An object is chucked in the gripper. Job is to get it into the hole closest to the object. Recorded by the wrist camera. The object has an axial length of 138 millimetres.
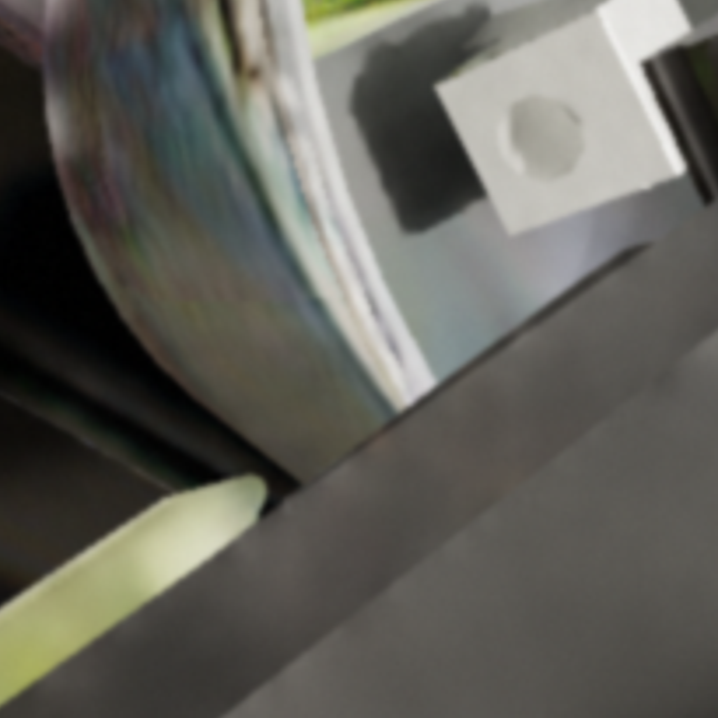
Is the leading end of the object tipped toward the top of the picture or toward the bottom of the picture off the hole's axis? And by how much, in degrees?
1° up

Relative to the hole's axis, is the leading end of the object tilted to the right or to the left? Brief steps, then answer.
Leading end at (255, 486)
30 mm back along its center line: (120, 605)
If it were straight, that would be at (132, 607)
The difference has a component of 13.8 px to the left
At about 7.14 px/mm, that's 13.8 / 7.14 = 1.9 mm
Its back end leans asin(1.9 / 30) = 4° that way, so its leading end points to the right
Answer: Right

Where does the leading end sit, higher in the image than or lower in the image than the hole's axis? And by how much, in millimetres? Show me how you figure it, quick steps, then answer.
Leading end at (255, 486), hole at (540, 138)
Gap along the axis ≈ 117.8 mm
Pushed straight in, it lands at (547, 198)
Its miss has a component of 57.0 px toward the bottom of the picture
Scale that way ≈ 4.51 px/mm
Offset = 57.0 / 4.51 = 12.6 mm
Answer: 12.6 mm lower

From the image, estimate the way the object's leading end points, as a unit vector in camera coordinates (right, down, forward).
[0.62, -0.40, 0.68]

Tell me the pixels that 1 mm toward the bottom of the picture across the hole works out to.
4.6
